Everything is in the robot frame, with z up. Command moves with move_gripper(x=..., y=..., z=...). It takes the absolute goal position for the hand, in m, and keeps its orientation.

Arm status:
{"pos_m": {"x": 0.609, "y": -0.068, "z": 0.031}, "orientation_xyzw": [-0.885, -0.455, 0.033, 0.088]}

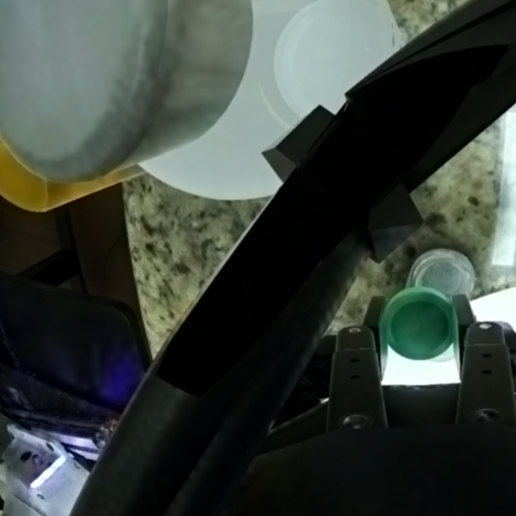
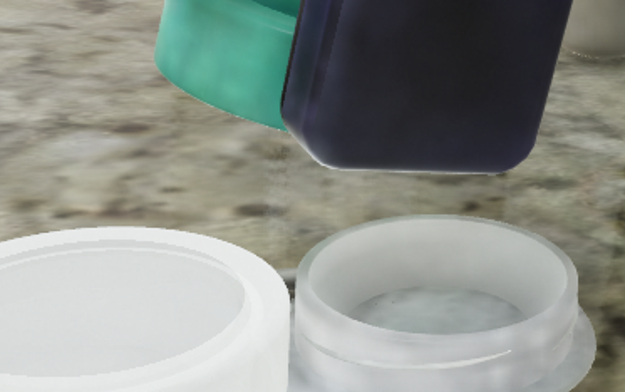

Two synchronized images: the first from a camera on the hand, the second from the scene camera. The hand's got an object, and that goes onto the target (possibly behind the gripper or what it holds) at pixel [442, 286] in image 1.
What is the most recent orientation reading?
[-0.885, -0.455, 0.033, 0.088]
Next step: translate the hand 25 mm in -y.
move_gripper(x=0.609, y=-0.093, z=0.031)
